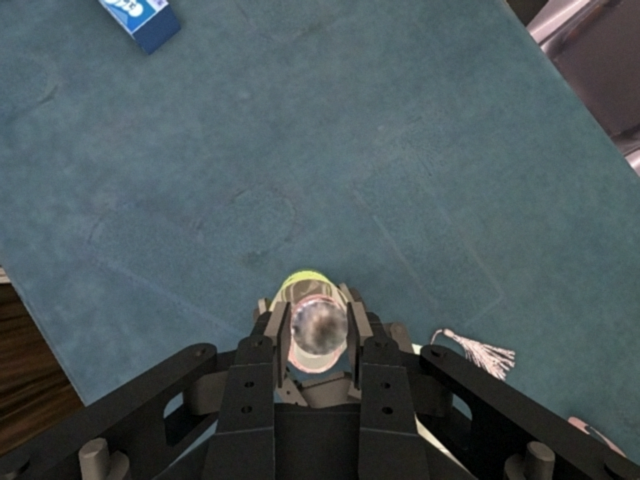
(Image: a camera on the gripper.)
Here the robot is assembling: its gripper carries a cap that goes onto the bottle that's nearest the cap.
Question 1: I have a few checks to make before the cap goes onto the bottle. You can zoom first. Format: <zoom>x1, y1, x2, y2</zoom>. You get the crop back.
<zoom>210, 240, 370, 400</zoom>
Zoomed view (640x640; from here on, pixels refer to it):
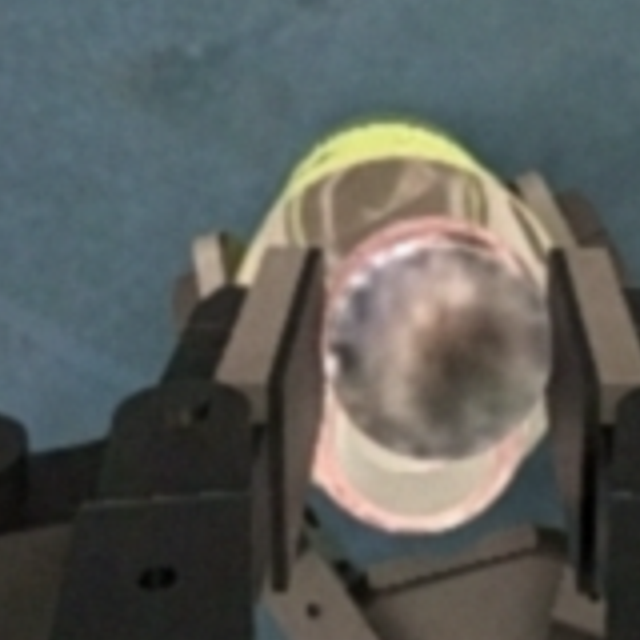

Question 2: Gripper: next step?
Swing the cap's tail end 4° toward the top of the picture, pivoting on its leading end. Shift the cap 2.4 mm to the left and 15.5 mm toward the bottom of the picture. Then slide it straight on.
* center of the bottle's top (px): (416, 433)
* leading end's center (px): (434, 329)
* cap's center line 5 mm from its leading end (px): (434, 340)
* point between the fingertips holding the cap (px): (435, 344)
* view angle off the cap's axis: 14°
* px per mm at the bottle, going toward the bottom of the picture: 7.7
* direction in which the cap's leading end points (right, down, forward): [0.01, 0.00, 1.00]
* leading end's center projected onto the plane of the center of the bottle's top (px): (434, 314)
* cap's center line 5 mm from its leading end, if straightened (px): (434, 337)
